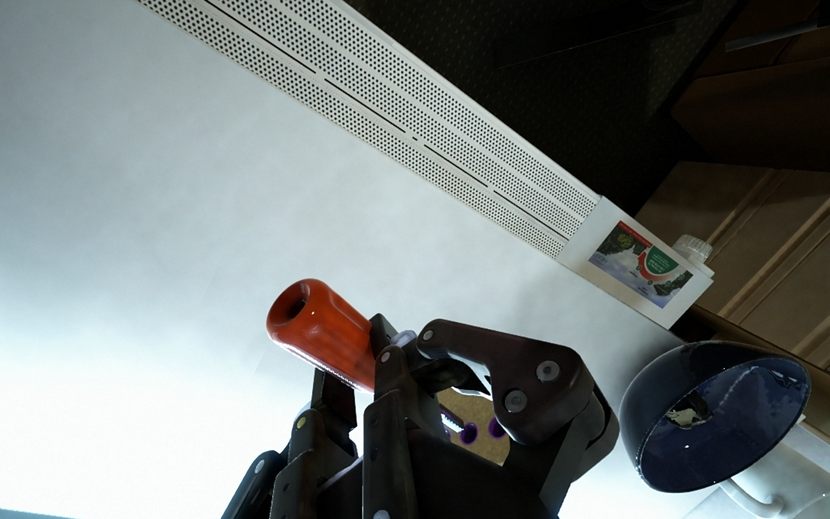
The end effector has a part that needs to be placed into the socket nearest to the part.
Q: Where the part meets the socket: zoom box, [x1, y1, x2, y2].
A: [400, 370, 500, 470]
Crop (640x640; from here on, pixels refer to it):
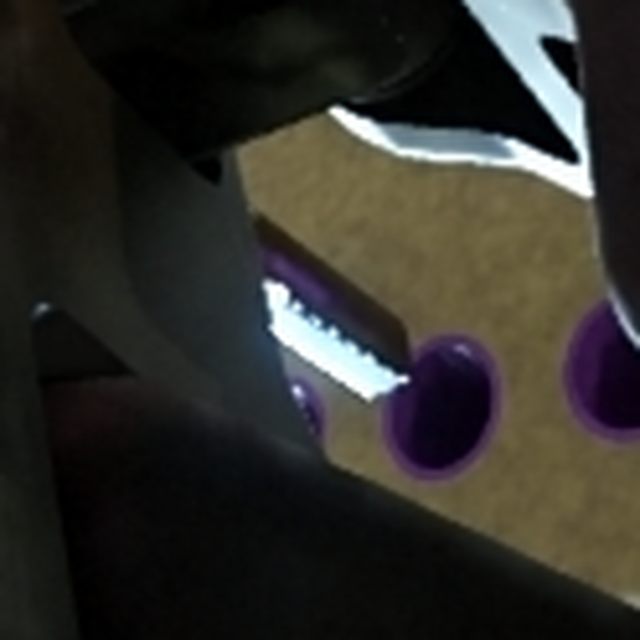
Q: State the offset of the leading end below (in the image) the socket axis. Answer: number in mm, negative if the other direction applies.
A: -0.3
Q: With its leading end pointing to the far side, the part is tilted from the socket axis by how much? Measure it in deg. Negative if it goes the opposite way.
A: 17
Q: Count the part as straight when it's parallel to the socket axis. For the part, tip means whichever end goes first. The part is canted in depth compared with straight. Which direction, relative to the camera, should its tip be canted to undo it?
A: Toward the camera
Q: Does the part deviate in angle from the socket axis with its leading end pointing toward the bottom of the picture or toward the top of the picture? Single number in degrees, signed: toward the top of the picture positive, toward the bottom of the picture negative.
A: 2
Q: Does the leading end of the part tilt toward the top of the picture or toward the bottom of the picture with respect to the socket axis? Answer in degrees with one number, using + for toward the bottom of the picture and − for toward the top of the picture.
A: -2
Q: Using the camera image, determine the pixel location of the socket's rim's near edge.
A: [480, 439]
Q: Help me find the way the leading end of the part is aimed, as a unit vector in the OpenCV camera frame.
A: [0.47, 0.61, 0.63]
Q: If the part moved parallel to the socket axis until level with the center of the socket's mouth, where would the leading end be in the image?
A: [438, 400]
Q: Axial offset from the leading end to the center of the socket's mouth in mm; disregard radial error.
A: 6.5 mm
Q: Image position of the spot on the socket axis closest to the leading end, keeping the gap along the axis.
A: [412, 381]
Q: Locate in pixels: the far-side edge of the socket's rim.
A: [404, 374]
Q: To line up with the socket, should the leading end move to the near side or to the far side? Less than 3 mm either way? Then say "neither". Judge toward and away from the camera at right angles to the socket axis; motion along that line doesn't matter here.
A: neither
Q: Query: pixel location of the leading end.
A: [409, 375]
